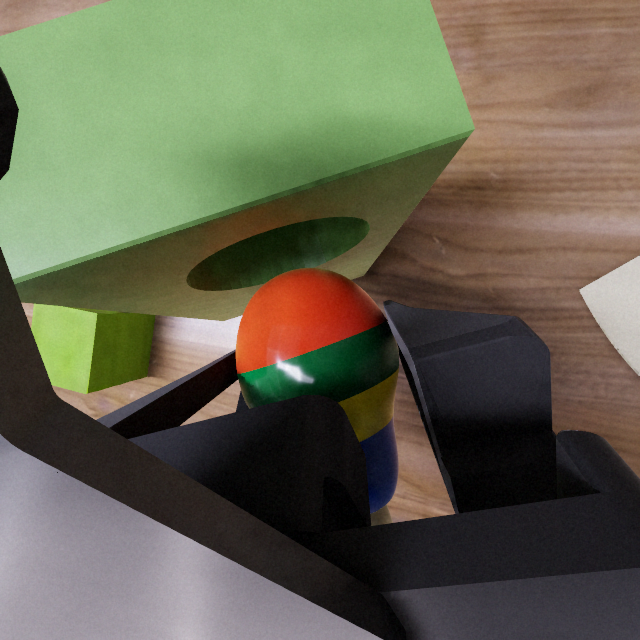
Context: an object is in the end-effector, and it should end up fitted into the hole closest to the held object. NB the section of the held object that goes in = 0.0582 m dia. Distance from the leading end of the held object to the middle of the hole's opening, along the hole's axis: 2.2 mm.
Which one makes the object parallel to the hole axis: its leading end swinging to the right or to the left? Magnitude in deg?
0.9° right
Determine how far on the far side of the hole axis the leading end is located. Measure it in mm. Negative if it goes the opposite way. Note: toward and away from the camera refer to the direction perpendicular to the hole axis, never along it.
13.0
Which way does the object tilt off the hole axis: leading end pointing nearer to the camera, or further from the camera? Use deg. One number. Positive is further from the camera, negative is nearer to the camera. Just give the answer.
-0.7
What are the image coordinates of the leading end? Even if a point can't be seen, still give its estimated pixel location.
(288,273)
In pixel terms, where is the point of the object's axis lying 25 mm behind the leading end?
(309,334)
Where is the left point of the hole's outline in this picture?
(192,288)
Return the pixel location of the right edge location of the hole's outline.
(368,233)
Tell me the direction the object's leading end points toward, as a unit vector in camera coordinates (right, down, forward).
[-0.33, -0.95, 0.02]
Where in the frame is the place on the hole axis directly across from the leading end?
(283,266)
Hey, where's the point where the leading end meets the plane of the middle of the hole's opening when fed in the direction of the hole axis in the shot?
(286,267)
